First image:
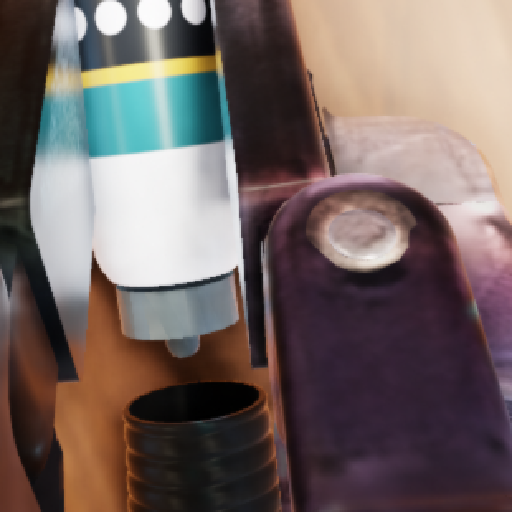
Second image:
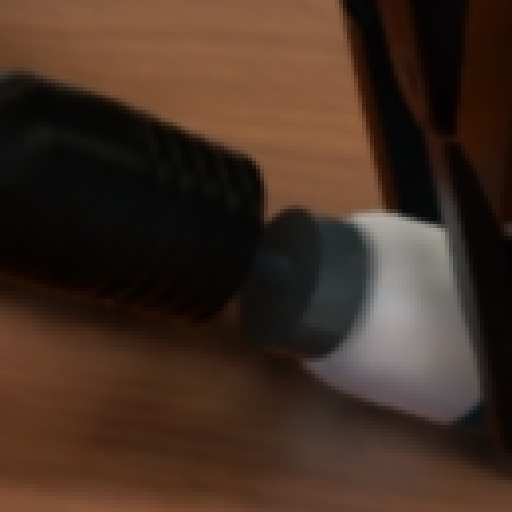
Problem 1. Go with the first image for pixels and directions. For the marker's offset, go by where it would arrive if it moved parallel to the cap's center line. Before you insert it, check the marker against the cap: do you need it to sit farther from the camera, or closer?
Closer

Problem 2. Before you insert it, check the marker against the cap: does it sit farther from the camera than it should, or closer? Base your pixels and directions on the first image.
Farther

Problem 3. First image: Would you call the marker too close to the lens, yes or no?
No
